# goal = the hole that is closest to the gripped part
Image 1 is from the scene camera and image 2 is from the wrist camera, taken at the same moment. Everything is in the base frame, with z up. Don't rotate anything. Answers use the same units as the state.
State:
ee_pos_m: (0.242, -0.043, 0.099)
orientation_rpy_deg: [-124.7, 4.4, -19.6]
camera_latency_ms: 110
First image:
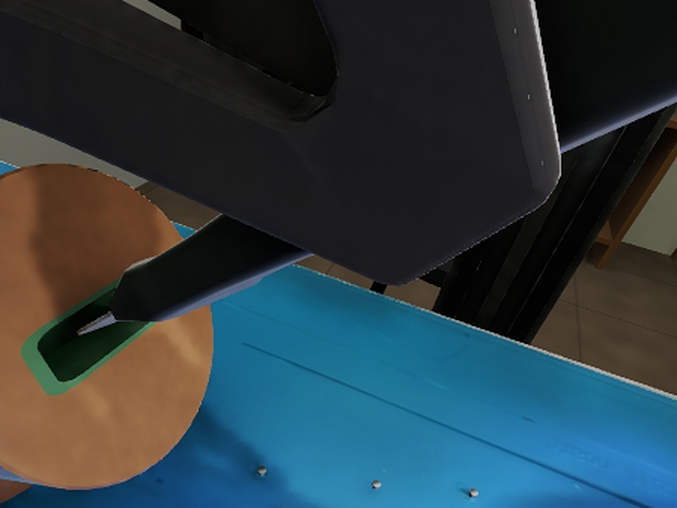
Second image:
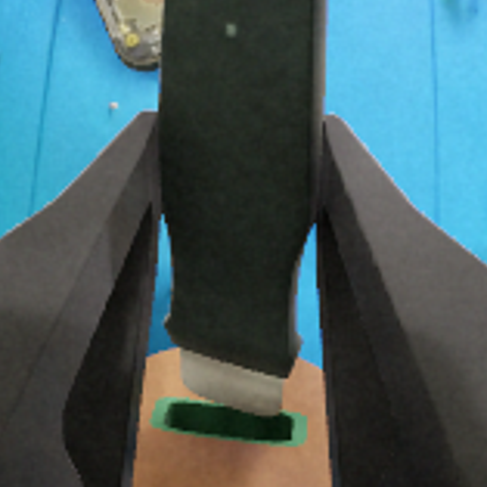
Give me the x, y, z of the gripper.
(0.242, -0.043, 0.099)
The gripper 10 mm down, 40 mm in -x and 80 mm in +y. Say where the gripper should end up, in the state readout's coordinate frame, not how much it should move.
(0.202, 0.037, 0.089)
